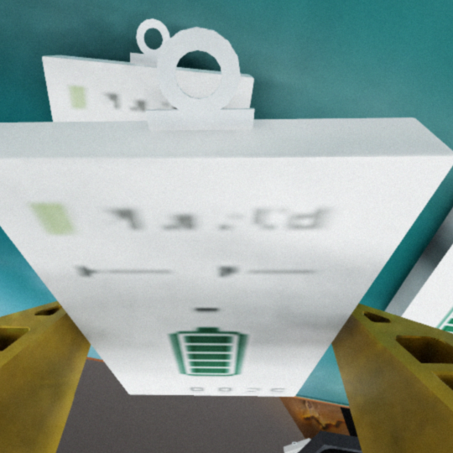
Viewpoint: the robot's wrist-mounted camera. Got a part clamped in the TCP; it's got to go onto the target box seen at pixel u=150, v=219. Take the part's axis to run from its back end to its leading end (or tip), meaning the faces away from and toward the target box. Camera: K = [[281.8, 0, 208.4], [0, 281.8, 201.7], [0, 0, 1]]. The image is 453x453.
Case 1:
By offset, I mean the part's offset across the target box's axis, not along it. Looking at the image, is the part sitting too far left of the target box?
No
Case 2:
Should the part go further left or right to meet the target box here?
left
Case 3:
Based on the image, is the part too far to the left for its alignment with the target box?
No
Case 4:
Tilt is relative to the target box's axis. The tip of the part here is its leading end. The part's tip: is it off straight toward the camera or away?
Toward, by 13°.
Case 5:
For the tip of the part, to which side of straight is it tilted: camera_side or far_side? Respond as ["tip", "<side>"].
["tip", "camera_side"]
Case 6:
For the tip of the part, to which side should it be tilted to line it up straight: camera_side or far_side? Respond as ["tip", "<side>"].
["tip", "far_side"]
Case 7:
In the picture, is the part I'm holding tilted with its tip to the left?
Yes
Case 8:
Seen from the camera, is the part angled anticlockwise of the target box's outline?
Yes
